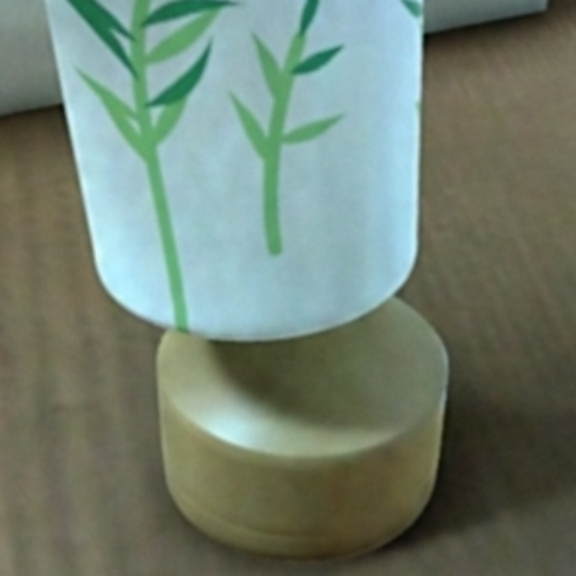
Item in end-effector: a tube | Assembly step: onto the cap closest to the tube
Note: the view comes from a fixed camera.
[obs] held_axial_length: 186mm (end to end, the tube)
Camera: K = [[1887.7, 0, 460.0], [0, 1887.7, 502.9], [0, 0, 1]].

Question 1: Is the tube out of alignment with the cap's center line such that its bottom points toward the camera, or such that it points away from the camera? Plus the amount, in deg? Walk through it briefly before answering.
Bottom at (258, 257)
30 mm back along its center line: (245, 78)
If it were straight, that would be at (257, 87)
The difference has a component of 10.0 px away from the camera
At about 3.68 px/mm, that's 10.0 / 3.68 = 2.7 mm
Its rear end leans asin(2.7 / 30) = 5° that way, so its bottom points toward the camera
So: 5° toward
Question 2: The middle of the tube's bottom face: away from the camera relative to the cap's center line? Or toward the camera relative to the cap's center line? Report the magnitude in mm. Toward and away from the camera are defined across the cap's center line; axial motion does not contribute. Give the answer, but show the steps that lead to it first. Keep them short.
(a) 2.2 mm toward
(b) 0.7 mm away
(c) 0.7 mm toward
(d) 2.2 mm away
Bottom at (258, 257), cap at (303, 358)
Gap along the axis ≈ 21.7 mm
Pushed straight on, it lands at (258, 366)
Its miss has a component of 8.5 px toward the camera
Scale that way ≈ 3.91 px/mm
Offset = 8.5 / 3.91 = 2.2 mm
So: a
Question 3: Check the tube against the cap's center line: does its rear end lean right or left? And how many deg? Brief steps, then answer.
Bottom at (258, 257)
30 mm back along its center line: (245, 78)
If it were straight, that would be at (257, 87)
The difference has a component of 12.7 px left
At about 6.99 px/mm, that's 12.7 / 6.99 = 1.8 mm
Its rear end leans asin(1.8 / 30) = 3° that way, so its bottom points right
So: 3° left
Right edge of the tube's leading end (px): (415, 252)
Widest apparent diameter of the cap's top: 293 px
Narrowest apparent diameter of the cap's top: 183 px
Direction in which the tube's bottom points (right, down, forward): [-0.01, 0.78, 0.62]
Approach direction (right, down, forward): [-0.07, 0.72, 0.69]
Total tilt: 6°
